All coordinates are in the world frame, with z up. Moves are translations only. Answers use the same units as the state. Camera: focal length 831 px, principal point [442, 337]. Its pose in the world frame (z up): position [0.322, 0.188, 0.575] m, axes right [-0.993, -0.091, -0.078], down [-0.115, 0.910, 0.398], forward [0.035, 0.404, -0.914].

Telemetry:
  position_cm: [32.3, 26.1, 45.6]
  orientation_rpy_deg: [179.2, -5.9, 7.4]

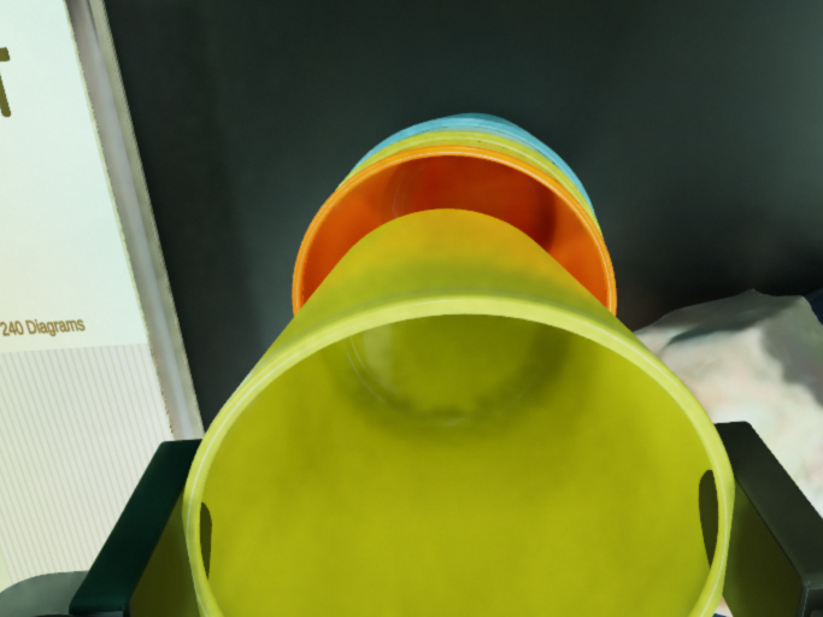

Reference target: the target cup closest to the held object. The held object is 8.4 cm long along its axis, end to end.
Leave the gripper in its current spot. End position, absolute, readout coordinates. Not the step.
[32.3, 26.1, 45.6]
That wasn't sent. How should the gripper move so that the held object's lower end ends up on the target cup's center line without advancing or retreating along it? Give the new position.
[32.2, 26.0, 45.6]
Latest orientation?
[179.2, -5.9, 7.4]
